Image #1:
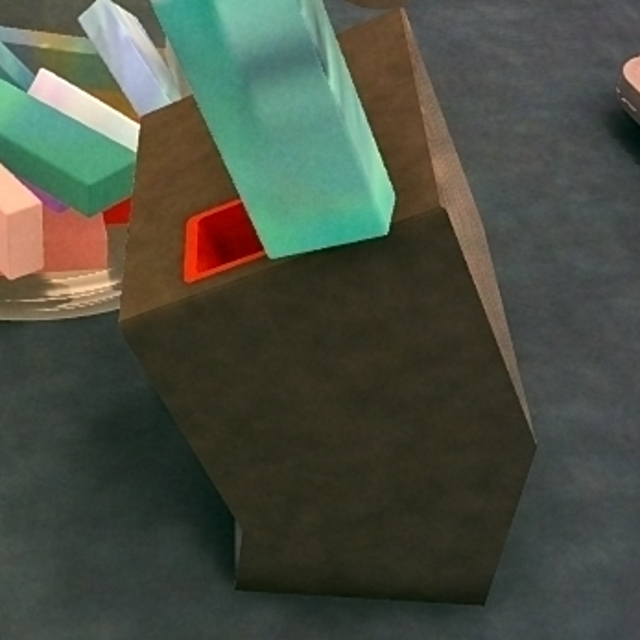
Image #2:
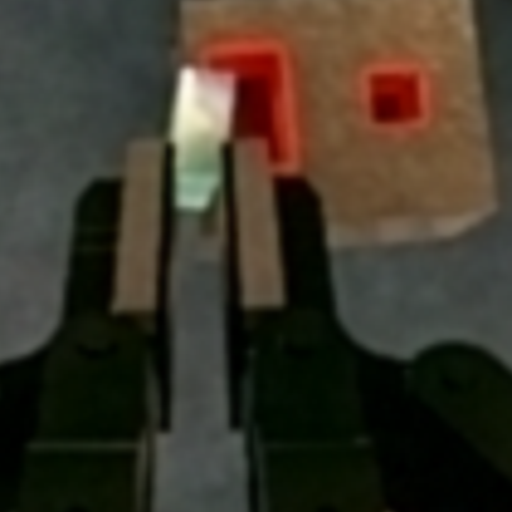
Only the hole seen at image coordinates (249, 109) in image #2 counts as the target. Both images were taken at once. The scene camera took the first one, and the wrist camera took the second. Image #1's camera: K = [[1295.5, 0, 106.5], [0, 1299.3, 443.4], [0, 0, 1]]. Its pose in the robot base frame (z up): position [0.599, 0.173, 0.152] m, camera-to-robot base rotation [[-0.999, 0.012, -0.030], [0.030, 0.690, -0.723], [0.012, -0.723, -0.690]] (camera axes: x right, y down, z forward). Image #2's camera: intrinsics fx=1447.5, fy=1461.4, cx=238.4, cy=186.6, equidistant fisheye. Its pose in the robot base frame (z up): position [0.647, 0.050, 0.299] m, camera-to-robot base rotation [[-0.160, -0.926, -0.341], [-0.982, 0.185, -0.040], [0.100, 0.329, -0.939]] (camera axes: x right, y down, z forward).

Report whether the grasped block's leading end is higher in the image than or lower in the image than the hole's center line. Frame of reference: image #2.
lower

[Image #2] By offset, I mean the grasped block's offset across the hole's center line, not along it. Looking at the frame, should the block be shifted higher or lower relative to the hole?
Higher

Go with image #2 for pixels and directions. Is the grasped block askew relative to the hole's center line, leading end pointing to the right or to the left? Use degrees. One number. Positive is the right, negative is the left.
-1

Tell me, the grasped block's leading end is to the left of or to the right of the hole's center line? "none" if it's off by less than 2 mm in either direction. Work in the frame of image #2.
left

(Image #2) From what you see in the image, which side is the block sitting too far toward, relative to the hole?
The left

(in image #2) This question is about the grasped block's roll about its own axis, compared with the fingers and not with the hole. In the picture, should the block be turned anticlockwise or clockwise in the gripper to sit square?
anticlockwise

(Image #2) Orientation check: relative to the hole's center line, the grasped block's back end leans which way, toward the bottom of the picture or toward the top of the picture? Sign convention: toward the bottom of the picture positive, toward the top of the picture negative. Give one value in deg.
1

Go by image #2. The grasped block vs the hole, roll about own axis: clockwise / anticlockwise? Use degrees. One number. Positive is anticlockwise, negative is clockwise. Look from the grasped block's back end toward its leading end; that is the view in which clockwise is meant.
-12

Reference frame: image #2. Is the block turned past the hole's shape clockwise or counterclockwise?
clockwise
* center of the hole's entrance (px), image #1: [268, 219]
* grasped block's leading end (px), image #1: [332, 229]
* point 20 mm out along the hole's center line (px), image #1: [203, 87]
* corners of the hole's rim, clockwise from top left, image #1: [198, 219], [339, 165], [345, 220], [195, 274]
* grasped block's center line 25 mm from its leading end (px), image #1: [253, 41]
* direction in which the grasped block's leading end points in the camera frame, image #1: [0.43, 0.69, 0.58]
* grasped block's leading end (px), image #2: [187, 163]
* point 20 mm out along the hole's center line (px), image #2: [258, 84]
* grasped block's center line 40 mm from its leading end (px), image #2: [202, 123]
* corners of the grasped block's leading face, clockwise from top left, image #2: [171, 119], [214, 124], [204, 209], [160, 203]
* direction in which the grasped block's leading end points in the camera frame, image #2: [-0.09, 0.13, 0.99]
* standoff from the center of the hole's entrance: 2.9 mm
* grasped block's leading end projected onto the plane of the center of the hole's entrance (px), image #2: [186, 166]
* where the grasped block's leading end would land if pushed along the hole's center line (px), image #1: [341, 249]
